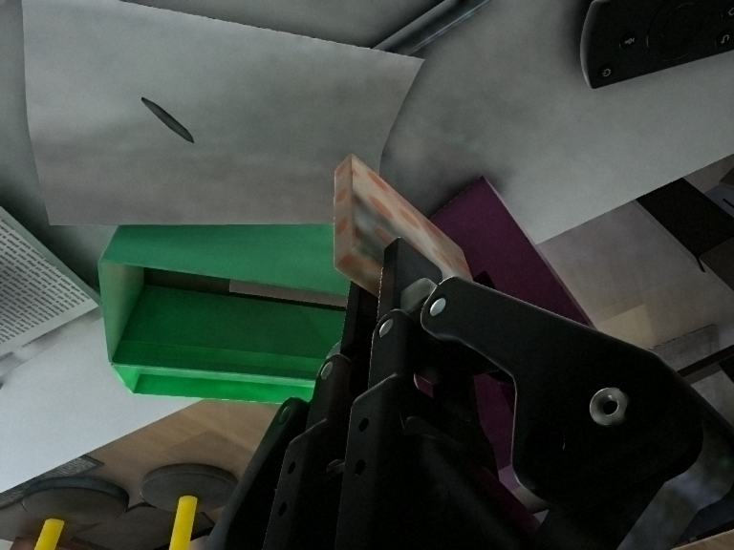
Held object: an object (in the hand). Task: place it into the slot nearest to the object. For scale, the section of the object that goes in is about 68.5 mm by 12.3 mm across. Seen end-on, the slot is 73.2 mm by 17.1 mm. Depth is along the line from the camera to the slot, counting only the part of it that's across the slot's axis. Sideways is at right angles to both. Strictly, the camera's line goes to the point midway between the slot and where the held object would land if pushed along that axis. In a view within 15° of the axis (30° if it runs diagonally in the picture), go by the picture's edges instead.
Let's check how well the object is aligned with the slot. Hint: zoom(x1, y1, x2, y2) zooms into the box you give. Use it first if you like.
zoom(260, 100, 610, 450)
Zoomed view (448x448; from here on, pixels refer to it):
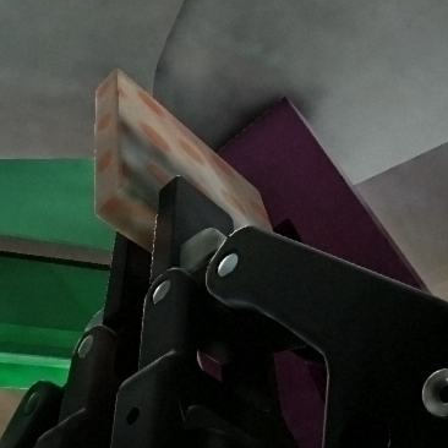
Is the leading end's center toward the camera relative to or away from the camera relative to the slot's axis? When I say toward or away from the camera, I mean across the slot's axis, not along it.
away
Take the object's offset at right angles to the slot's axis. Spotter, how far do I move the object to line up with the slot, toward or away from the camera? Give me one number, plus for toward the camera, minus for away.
+13.9 mm
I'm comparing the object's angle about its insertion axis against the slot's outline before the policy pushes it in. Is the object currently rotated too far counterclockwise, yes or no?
No.
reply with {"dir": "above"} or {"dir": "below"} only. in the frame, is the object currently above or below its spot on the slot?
{"dir": "above"}
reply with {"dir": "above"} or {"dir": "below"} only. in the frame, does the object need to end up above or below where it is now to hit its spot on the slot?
{"dir": "below"}
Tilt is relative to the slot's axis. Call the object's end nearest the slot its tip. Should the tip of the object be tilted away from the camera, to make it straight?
Yes
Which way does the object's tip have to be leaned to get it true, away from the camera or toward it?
Away
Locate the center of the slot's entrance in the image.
(304, 299)
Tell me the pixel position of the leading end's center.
(267, 258)
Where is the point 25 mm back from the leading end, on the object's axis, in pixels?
(218, 223)
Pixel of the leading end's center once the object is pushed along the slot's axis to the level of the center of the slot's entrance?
(285, 274)
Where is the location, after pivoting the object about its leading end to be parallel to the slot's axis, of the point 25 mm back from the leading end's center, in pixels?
(224, 222)
